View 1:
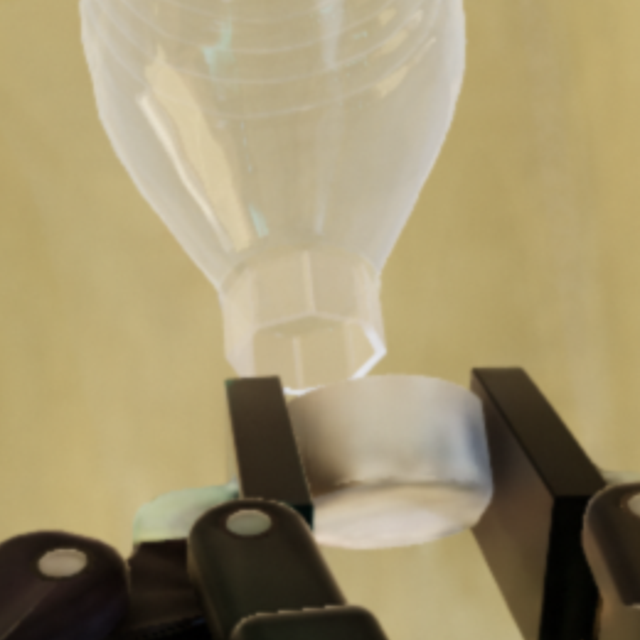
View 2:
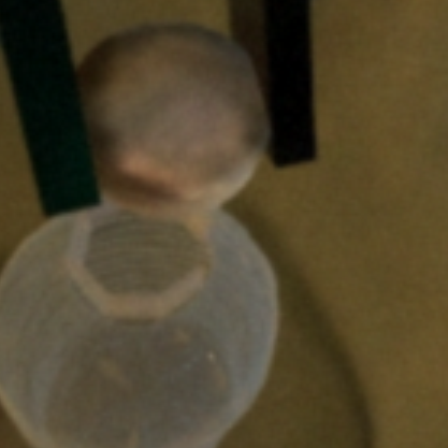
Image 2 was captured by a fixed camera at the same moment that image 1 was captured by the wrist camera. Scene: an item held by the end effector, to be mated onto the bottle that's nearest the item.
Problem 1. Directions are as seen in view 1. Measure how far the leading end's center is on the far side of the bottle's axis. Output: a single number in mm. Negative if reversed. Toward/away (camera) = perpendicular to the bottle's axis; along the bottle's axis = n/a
-9.4

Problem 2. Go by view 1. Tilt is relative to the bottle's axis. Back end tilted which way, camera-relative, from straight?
Away from the camera.

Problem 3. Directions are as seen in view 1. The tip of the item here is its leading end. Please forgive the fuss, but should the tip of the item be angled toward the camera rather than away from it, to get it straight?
No

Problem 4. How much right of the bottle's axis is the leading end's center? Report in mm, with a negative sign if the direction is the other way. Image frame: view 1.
8.4

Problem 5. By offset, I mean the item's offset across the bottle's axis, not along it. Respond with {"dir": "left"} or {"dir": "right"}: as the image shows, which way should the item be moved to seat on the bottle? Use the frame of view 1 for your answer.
{"dir": "left"}
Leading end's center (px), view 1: (374, 416)
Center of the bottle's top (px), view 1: (305, 355)
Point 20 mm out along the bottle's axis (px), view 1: (317, 478)
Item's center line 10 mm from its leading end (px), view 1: (382, 488)
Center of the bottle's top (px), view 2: (142, 240)
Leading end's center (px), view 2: (170, 134)
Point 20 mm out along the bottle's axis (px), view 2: (141, 197)
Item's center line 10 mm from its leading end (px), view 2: (173, 112)
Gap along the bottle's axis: 16.6 mm
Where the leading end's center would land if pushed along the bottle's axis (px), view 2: (168, 175)
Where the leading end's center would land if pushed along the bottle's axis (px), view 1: (361, 312)

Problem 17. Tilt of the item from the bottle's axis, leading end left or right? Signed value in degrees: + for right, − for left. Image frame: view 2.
-2

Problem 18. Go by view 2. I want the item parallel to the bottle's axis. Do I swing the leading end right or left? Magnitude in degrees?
2 degrees right

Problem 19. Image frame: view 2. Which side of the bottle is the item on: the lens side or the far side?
the far side

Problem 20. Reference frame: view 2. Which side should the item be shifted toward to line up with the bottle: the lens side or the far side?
the lens side
